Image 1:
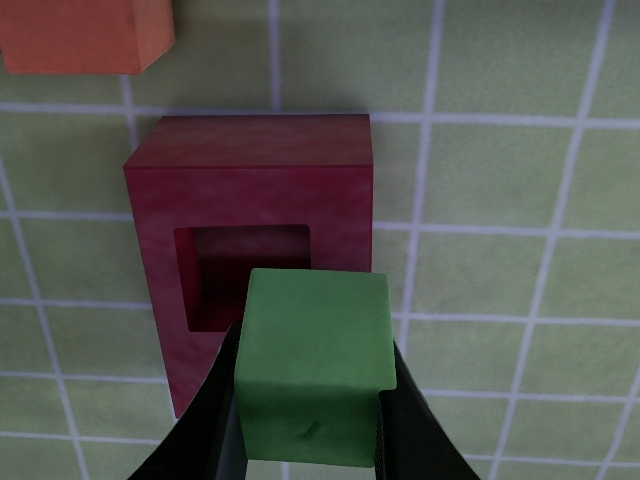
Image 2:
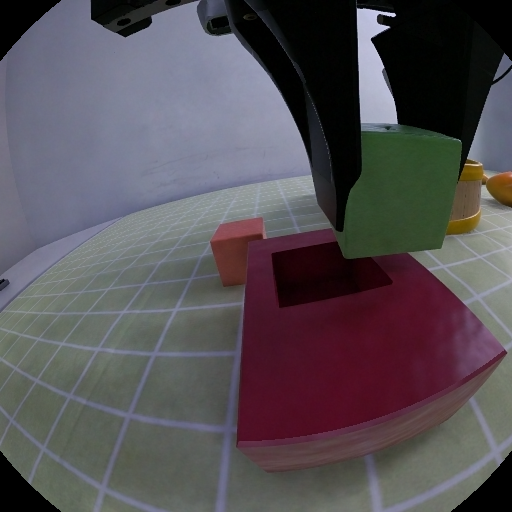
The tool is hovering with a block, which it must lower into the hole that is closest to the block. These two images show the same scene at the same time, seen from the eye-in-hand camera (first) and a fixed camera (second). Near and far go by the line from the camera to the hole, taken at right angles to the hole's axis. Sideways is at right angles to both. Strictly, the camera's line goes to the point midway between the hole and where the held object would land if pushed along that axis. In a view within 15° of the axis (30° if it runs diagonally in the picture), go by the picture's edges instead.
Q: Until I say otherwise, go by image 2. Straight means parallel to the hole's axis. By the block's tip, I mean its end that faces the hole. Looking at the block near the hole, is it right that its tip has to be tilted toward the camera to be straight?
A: Yes
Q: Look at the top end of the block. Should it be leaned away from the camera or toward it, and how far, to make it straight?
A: Away from the camera, 7 degrees
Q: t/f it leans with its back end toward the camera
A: true
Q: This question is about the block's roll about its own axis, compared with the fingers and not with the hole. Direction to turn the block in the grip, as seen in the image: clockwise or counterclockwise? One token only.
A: counterclockwise
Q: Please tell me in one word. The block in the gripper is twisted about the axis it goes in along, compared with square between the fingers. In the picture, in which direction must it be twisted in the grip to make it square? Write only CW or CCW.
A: CCW
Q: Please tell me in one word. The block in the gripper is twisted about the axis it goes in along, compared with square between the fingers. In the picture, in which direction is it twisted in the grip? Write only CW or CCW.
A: CW
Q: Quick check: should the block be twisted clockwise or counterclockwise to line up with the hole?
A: counterclockwise
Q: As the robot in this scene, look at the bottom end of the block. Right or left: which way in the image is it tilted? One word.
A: left
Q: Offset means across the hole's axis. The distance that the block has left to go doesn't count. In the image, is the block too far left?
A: No
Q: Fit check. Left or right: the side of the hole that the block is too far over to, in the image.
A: Right
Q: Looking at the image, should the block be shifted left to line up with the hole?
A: Yes
